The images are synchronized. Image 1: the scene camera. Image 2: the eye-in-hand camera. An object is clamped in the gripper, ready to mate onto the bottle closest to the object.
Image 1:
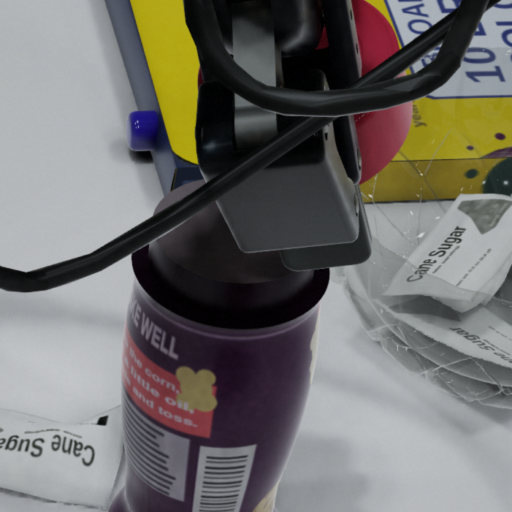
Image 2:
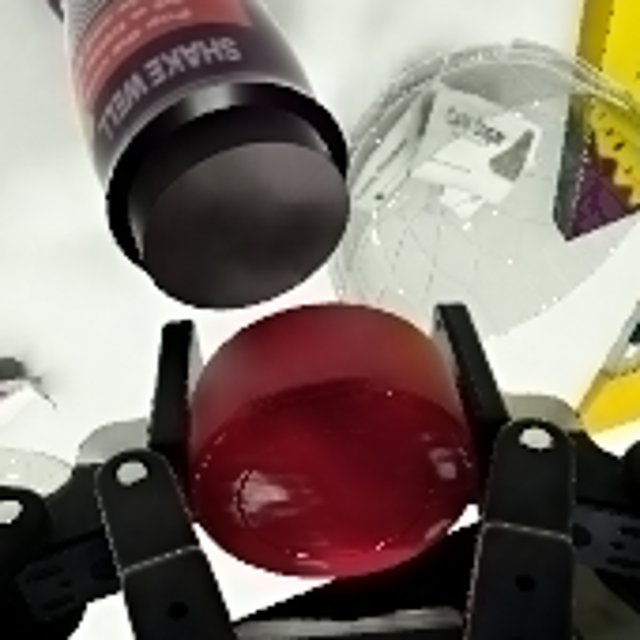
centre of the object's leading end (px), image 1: (311, 119)
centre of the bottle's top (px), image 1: (235, 229)
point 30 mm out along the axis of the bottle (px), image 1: (248, 133)
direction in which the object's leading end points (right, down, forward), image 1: [0.23, 0.55, 0.80]
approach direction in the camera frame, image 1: [-0.07, 0.75, 0.66]
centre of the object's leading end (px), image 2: (323, 410)
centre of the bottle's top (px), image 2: (249, 235)
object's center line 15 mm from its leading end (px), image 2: (331, 467)
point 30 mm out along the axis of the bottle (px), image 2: (301, 353)
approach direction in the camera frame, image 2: [-0.34, -0.80, 0.49]
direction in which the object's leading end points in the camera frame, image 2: [-0.06, -0.67, 0.74]
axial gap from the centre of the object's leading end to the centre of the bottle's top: 33.6 mm
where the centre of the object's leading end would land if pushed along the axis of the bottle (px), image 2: (268, 283)
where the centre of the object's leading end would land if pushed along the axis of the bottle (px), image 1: (295, 226)
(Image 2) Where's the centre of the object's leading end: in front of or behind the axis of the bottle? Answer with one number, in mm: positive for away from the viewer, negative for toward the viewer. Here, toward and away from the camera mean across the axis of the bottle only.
15.5
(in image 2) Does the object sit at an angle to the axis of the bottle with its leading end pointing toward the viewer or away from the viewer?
away
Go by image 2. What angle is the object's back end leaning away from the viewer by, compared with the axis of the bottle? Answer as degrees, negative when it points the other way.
-20
